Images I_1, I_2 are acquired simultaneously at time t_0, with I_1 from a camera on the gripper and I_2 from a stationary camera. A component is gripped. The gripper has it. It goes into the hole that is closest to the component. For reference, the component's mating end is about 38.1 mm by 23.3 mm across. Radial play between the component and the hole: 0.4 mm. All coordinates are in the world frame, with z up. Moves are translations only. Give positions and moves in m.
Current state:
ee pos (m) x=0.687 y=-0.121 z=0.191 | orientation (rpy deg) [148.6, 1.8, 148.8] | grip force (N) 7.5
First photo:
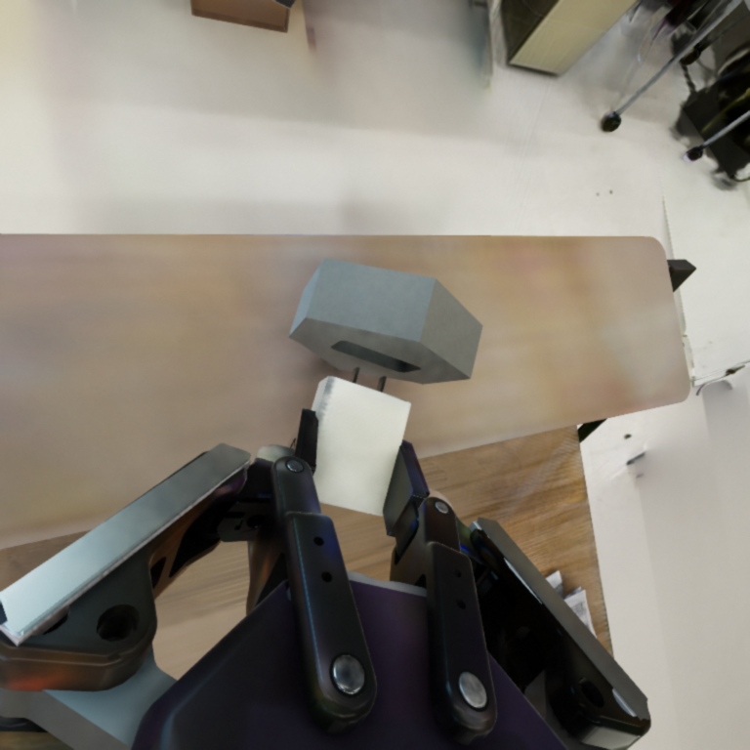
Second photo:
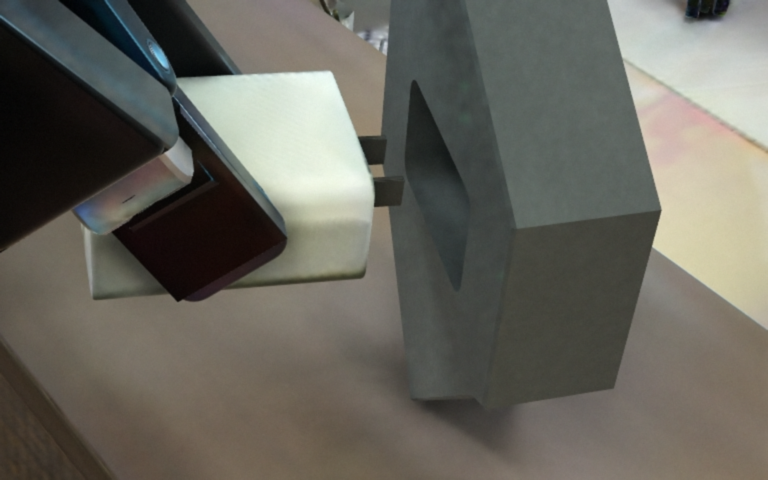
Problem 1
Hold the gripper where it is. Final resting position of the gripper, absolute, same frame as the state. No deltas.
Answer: x=0.687 y=-0.121 z=0.191
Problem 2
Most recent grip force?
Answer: 7.5 N
